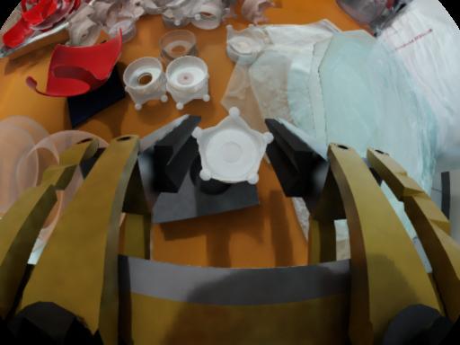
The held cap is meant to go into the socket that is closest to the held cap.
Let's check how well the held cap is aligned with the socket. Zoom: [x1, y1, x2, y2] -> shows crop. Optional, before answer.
[170, 100, 300, 230]
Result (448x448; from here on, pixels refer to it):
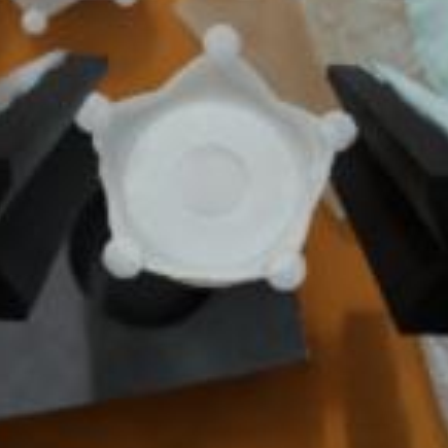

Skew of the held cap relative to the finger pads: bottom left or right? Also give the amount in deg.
0 deg

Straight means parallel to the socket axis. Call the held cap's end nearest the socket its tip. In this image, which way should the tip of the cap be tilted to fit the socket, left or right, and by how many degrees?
Left, 9 degrees

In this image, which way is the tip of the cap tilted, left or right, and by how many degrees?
Right, 9 degrees

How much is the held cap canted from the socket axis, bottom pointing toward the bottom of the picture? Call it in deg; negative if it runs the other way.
5

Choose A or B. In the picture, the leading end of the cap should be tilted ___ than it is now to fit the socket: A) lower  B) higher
B

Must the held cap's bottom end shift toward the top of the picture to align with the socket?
No

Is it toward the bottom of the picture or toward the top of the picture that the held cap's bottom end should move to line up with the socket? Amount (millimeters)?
8 mm down

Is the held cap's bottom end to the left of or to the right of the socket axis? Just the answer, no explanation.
Right

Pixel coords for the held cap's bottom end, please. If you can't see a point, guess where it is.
(210,201)

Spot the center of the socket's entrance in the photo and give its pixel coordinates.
(151,244)

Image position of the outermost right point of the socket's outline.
(234,246)

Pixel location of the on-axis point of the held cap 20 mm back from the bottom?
(212,172)

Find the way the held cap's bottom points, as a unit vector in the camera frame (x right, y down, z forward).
[-0.01, 0.21, 0.98]

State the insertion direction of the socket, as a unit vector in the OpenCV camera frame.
[-0.17, 0.12, 0.98]

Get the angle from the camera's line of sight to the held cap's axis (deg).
16

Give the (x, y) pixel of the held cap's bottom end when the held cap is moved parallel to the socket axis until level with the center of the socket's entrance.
(202,210)
